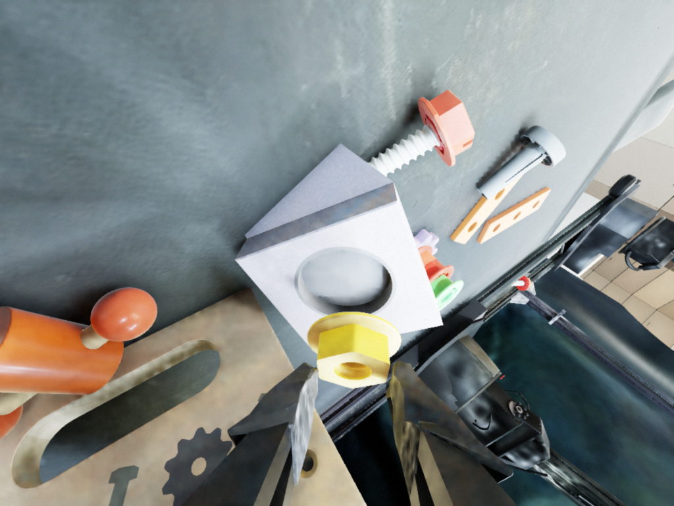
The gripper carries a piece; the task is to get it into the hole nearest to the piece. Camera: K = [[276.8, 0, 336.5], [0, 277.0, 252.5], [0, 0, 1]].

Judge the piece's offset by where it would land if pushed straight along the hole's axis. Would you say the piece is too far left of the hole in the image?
No
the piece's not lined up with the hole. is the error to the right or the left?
to the right
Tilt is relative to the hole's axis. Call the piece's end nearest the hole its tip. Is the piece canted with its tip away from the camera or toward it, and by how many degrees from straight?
Tip toward the camera, 4°
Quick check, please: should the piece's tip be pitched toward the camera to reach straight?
No
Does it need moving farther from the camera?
No.
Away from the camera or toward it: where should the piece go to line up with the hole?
Toward it
